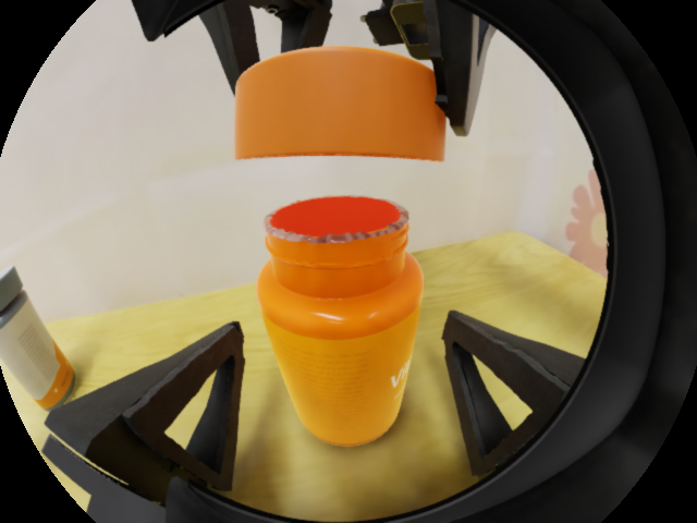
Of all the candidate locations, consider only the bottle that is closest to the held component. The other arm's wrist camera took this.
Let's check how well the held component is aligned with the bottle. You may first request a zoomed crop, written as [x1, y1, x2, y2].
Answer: [120, 40, 490, 410]
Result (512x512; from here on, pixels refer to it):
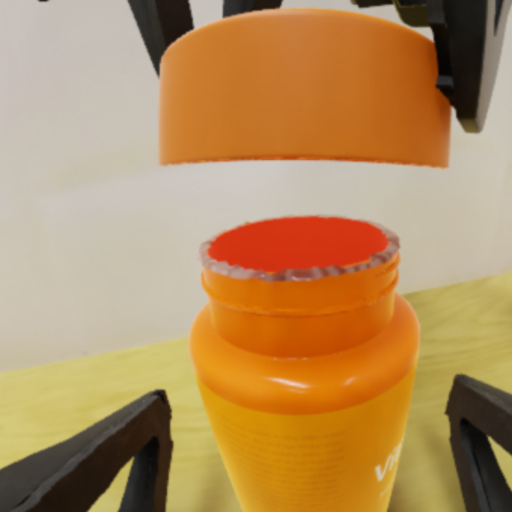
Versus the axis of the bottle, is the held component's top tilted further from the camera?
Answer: yes
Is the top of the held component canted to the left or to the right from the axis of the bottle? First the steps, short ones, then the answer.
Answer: Lower end at [303, 159]
10 mm back along its center line: [304, 105]
If it were straight, that would be at [301, 104]
The difference has a component of 3.5 px to the right
At about 5.74 px/mm, that's 3.5 / 5.74 = 0.6 mm
Its top leans asin(0.6 / 10) = 3° that way, so its lower end points to the left
Answer: right
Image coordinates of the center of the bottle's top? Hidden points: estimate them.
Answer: [299, 236]
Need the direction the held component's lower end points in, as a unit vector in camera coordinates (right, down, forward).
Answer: [-0.02, 0.91, 0.41]
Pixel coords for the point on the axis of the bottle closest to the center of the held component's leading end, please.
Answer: [295, 159]
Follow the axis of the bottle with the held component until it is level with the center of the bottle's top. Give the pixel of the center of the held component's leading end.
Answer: [307, 240]
